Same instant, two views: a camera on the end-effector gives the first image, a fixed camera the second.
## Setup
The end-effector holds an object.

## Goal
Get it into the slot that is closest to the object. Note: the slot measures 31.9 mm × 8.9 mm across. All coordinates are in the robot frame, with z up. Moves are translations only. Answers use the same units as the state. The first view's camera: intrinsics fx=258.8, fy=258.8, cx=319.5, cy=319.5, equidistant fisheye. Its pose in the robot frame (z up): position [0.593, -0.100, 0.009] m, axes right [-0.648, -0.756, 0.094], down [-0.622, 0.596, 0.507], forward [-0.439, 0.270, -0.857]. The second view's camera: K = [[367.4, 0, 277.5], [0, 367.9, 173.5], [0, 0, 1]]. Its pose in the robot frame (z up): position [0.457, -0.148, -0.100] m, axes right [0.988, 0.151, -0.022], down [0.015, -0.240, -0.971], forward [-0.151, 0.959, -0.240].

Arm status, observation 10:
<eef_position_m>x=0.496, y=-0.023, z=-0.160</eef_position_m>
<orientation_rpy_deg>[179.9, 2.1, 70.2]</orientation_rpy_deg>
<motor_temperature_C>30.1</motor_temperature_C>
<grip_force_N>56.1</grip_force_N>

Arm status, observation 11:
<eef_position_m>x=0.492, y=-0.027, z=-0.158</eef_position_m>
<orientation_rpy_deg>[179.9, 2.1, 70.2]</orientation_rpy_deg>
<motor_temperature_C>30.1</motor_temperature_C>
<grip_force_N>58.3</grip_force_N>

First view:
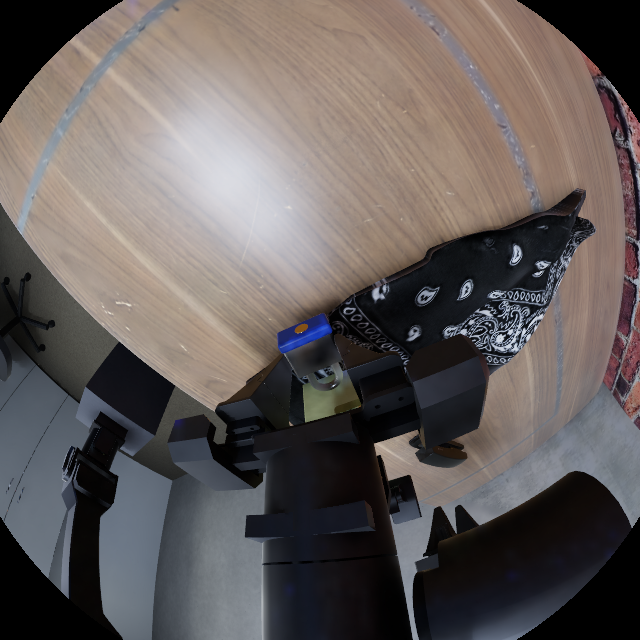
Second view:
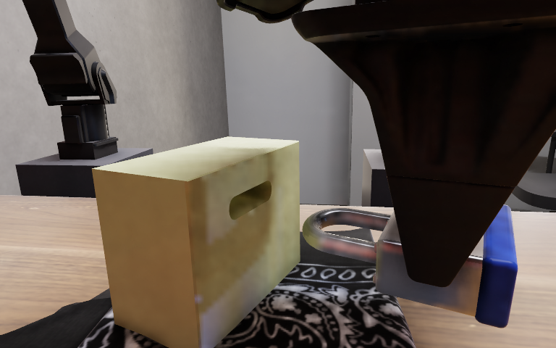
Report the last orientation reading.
[179.9, 2.1, 70.2]

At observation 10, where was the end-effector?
x=0.496, y=-0.023, z=-0.160
